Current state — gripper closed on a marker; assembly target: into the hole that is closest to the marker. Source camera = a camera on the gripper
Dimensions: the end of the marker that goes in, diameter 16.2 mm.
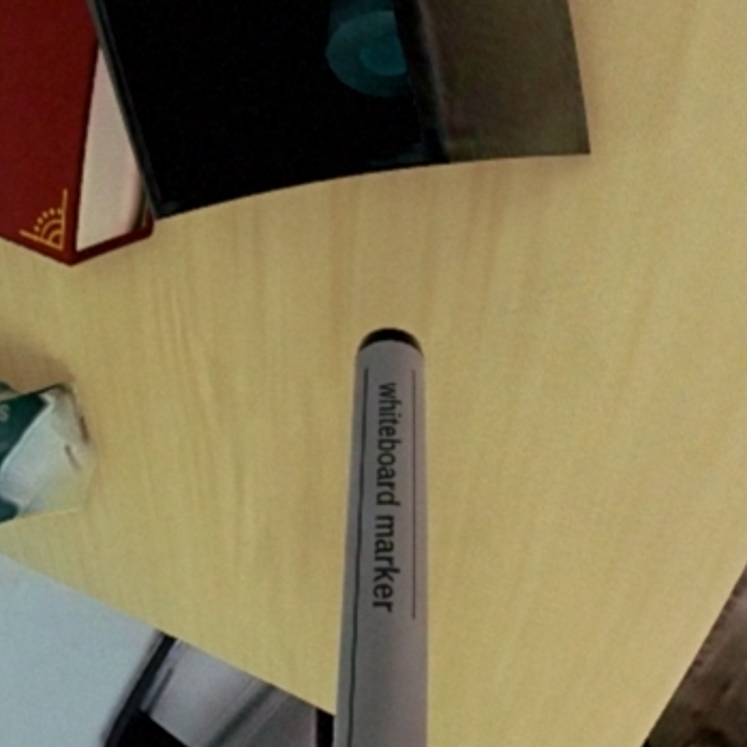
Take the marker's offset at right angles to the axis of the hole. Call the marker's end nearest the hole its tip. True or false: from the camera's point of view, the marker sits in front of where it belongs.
False
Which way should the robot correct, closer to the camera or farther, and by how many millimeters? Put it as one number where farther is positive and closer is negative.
-3.7 mm
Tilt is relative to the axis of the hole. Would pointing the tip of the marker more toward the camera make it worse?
No
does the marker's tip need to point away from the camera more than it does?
no
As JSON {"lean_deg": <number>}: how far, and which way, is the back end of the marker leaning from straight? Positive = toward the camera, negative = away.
{"lean_deg": 14}
